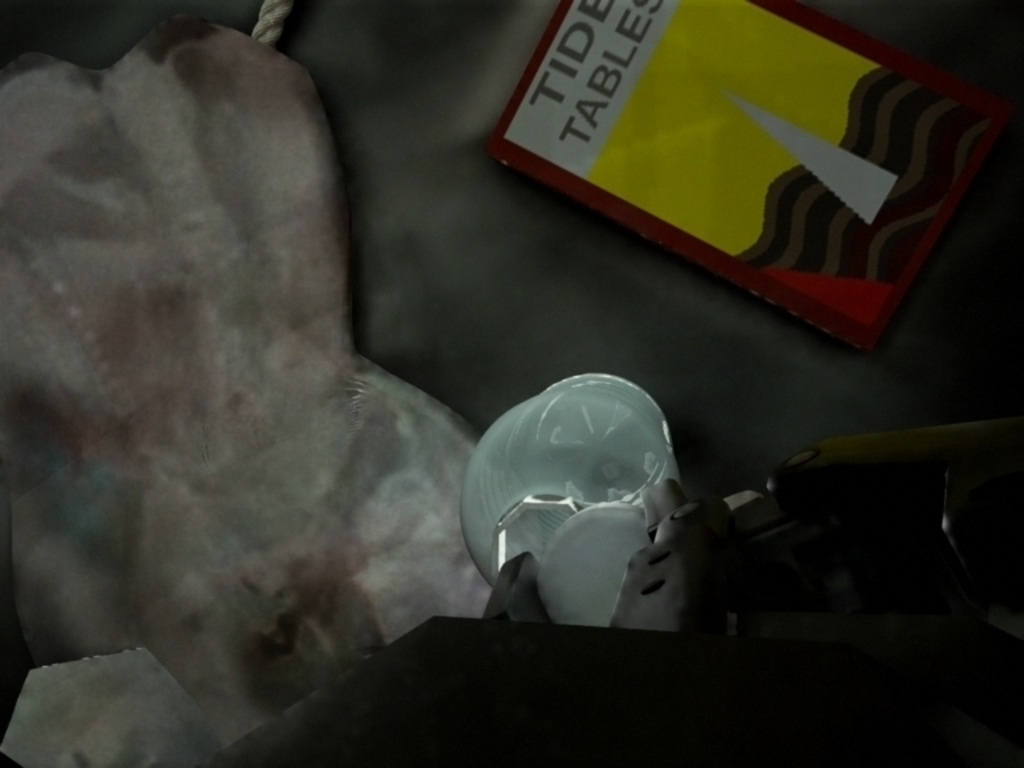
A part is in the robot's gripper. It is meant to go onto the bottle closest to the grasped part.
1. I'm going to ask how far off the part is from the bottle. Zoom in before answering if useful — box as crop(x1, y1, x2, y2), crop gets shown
crop(340, 278, 830, 768)
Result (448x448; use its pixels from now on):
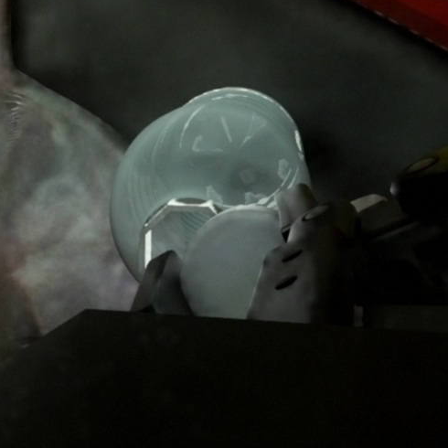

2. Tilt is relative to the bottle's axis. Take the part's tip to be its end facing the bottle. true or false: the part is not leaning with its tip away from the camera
false

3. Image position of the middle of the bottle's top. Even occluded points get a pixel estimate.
(187, 254)

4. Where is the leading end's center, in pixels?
(252, 270)

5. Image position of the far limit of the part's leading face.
(234, 333)

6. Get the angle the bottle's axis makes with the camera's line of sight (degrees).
16°

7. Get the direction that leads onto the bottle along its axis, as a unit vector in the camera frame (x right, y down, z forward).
[0.15, -0.05, 0.99]

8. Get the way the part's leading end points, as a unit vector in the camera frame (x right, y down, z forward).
[0.20, 0.05, 0.98]

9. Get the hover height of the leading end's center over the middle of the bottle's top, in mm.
4 mm

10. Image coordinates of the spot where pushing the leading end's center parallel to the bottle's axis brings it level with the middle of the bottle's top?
(252, 265)
